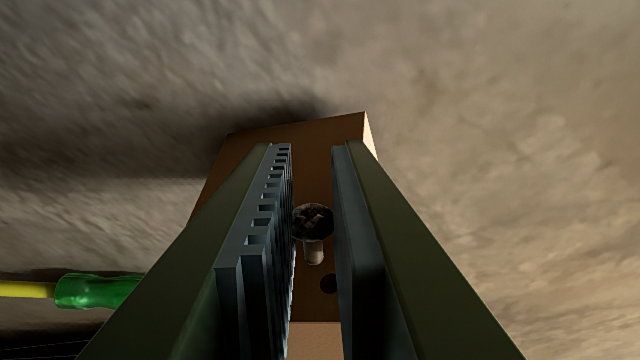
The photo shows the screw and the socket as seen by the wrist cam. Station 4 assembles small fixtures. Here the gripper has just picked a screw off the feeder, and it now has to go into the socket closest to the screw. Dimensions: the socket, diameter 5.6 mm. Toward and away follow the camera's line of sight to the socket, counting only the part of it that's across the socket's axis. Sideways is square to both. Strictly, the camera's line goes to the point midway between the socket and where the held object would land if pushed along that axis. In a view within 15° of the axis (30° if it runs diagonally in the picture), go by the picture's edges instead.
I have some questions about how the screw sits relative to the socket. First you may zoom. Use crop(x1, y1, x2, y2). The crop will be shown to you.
crop(210, 170, 370, 330)
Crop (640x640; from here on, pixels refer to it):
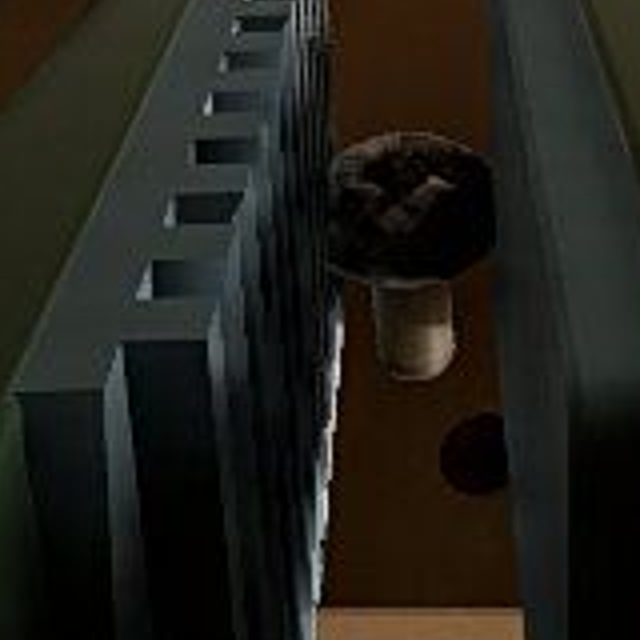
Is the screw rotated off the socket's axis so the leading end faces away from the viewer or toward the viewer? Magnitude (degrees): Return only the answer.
Toward, 2°
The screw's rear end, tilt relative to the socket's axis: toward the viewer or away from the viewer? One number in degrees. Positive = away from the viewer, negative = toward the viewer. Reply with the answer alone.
+2
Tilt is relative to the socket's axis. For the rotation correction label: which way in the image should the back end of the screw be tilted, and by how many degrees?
Left, 16°
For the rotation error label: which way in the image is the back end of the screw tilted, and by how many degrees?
Right, 16°
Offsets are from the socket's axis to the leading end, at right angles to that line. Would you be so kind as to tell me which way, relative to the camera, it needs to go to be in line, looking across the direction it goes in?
Away from the camera
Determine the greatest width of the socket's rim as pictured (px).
91 px
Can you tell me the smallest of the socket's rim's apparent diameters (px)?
77 px
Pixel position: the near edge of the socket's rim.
[501, 488]
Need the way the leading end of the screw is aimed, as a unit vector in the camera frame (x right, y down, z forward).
[0.05, 0.80, 0.60]
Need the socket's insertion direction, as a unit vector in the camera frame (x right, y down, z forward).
[0.28, 0.68, 0.68]
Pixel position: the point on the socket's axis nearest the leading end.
[409, 319]
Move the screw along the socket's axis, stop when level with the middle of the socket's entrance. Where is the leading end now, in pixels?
[488, 486]
